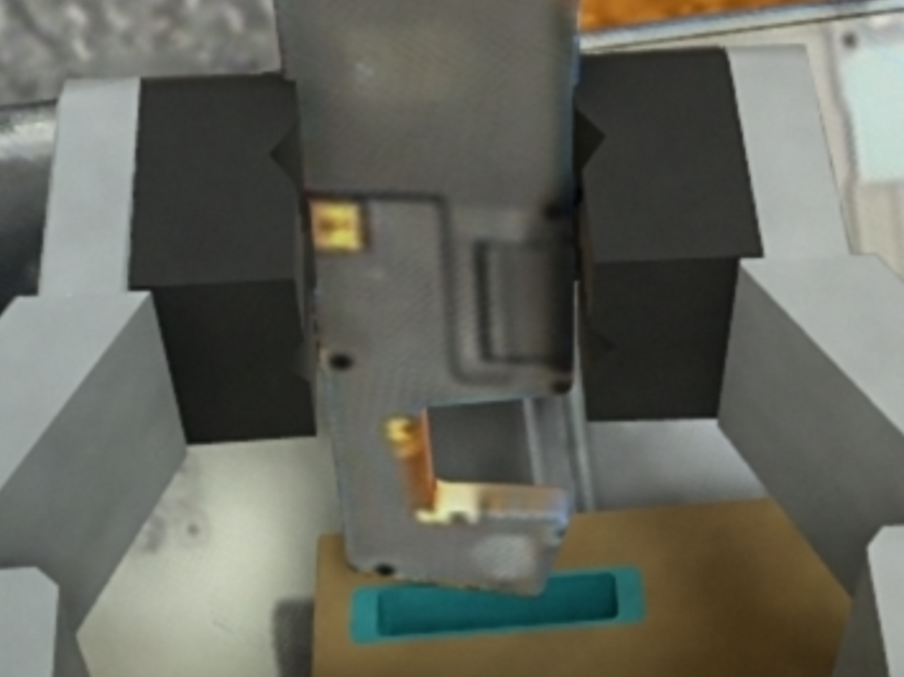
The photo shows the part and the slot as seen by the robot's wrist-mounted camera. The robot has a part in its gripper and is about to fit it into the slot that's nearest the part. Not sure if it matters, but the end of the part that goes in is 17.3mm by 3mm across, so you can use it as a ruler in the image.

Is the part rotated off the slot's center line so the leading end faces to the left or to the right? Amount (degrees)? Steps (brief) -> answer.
Leading end at (452, 577)
50 mm back along its center line: (438, 101)
If it were straight, that would be at (360, 61)
The difference has a component of 69.7 px to the right
At about 15.96 px/mm, that's 69.7 / 15.96 = 4.4 mm
Its tail end leans asin(4.4 / 50) = 5° that way, so its leading end points to the left
So: Left, 5 deg
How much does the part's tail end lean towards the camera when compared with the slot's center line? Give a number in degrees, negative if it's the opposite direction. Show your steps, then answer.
Leading end at (452, 577)
50 mm back along its center line: (438, 101)
If it were straight, that would be at (360, 61)
The difference has a component of 47.1 px nearer to the camera
At about 9.64 px/mm, that's 47.1 / 9.64 = 4.9 mm
Its tail end leans asin(4.9 / 50) = 6° that way, so its leading end points further from the camera
So: 6
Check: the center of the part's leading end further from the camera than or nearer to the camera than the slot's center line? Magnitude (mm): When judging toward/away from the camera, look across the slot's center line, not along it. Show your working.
Leading end at (452, 577), slot at (496, 604)
Gap along the axis ≈ 3.4 mm
Pushed straight in, it lands at (457, 606)
Its miss has a component of 4.5 px further from the camera
Scale that way ≈ 10.48 px/mm
Offset = 4.5 / 10.48 = 0.4 mm
So: Further, 0.4 mm
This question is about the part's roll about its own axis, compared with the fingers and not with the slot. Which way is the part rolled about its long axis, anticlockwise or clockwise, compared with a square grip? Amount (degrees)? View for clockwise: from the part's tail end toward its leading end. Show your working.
Across its leading end, its midline runs from (359, 572) to (546, 583)
Square in the fingers, that would run from (359, 581) to (546, 574)
So it's rolled about 7° clockwise
So: Clockwise, 7 deg
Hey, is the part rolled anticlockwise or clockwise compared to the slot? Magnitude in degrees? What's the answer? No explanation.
Clockwise, 5 deg
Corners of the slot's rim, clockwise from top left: (377, 591), (614, 572), (619, 618), (376, 637)
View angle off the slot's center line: 39 deg
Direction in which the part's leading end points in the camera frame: [0.04, 0.77, 0.63]
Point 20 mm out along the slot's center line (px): (466, 425)
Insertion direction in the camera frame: [0.14, 0.82, 0.56]
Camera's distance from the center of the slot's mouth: 17.0 cm
